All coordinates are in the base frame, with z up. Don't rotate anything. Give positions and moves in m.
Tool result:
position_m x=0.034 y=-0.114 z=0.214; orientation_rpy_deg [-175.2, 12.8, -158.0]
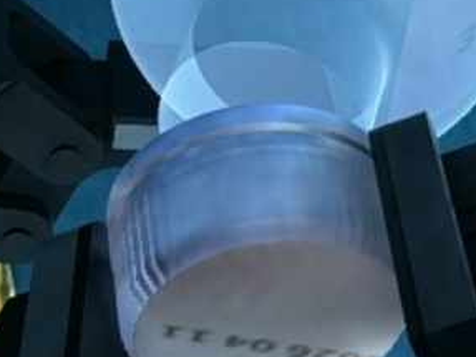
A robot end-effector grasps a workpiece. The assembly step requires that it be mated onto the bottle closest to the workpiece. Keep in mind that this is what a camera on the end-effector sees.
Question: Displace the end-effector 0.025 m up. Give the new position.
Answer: x=0.034 y=-0.114 z=0.239
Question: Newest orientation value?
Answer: [-175.2, 12.8, -158.0]
